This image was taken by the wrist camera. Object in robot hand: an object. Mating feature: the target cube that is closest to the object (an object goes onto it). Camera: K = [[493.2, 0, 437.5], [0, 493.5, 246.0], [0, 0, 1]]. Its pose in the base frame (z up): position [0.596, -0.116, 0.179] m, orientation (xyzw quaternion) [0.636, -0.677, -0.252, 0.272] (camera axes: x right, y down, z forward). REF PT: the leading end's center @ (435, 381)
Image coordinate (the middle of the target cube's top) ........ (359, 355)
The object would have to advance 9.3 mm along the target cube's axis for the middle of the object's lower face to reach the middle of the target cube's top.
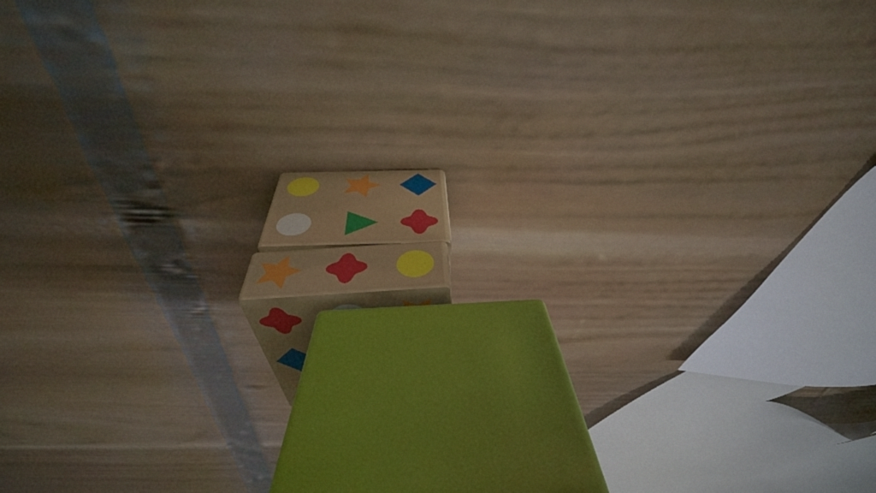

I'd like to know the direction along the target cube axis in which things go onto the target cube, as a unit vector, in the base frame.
[0.00, 0.00, -1.00]

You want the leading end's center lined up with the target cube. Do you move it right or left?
Left

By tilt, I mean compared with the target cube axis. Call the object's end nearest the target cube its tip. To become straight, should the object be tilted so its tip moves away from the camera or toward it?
It should be tilted so its tip moves toward the camera.

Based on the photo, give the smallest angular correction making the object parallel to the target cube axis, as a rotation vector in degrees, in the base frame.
[0, -11, 0]

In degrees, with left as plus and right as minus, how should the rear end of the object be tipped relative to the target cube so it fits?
-2°

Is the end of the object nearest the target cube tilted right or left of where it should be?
right

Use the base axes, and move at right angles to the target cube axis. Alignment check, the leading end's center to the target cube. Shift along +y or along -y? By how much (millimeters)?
21.7 mm +y
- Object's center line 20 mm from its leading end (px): (437, 444)
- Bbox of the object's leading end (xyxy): [316, 296, 544, 450]
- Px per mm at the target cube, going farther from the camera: 2.0
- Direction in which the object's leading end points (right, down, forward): [-0.03, -0.53, 0.85]
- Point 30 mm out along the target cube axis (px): (351, 458)
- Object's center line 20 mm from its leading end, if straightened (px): (439, 452)
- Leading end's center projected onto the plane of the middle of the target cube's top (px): (434, 353)
